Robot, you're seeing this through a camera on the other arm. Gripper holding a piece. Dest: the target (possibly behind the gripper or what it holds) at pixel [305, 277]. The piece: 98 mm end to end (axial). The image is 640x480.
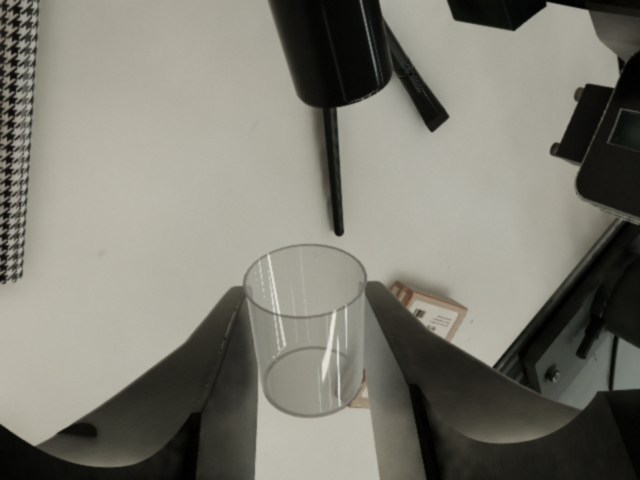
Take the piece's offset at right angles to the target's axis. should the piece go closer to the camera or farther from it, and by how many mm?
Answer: closer to the camera, 5.8 mm

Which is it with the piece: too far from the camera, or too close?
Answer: Too far from the camera, 5.8 mm.
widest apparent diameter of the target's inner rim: 118 px
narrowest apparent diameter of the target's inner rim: 70 px
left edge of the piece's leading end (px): (297, 98)
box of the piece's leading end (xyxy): [297, 63, 394, 112]
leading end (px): (345, 86)
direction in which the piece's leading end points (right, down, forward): [0.26, 0.77, 0.59]
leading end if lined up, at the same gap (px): (292, 102)
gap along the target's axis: 33.8 mm
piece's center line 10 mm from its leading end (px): (330, 28)
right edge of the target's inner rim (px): (364, 275)

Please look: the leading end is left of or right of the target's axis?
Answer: right

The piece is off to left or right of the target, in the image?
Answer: Right

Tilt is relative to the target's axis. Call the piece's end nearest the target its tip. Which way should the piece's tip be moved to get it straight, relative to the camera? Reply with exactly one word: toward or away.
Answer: toward

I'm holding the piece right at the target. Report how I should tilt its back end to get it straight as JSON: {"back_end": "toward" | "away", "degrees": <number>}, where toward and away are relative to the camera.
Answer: {"back_end": "away", "degrees": 4}
